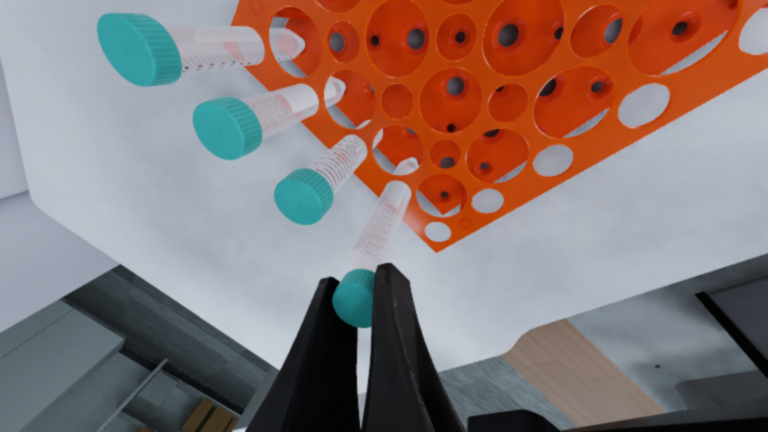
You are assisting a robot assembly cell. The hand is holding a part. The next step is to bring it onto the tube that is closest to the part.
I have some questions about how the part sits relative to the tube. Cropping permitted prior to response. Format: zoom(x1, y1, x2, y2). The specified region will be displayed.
zoom(310, 220, 430, 340)
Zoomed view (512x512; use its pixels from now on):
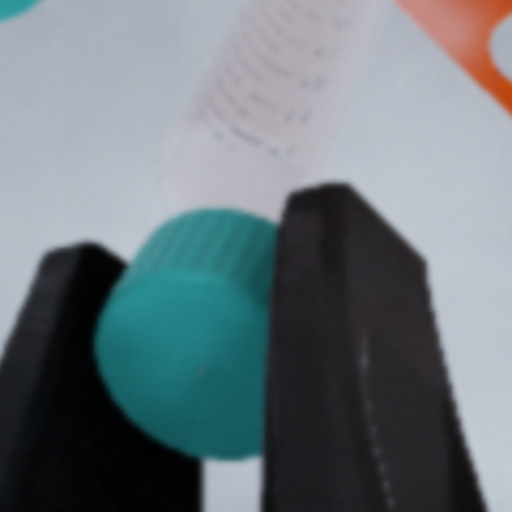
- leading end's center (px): (236, 300)
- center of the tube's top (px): (233, 181)
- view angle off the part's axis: 42 deg
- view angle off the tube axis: 48 deg
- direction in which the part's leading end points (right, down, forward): [0.25, -0.37, 0.90]
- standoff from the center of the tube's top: 7.6 mm
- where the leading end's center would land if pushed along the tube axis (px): (260, 244)
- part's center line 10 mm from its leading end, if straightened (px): (201, 384)
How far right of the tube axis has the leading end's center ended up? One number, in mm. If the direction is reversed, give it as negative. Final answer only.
5.1
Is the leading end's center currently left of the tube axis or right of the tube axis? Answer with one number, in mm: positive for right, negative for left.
5.1
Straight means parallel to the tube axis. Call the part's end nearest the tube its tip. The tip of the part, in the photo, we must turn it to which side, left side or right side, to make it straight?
left
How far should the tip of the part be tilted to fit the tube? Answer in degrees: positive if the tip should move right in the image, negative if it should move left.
-3°
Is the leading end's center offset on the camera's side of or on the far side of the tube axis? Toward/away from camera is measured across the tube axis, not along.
far side
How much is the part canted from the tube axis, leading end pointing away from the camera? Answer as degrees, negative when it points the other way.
11
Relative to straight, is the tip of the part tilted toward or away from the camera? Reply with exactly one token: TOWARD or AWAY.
AWAY
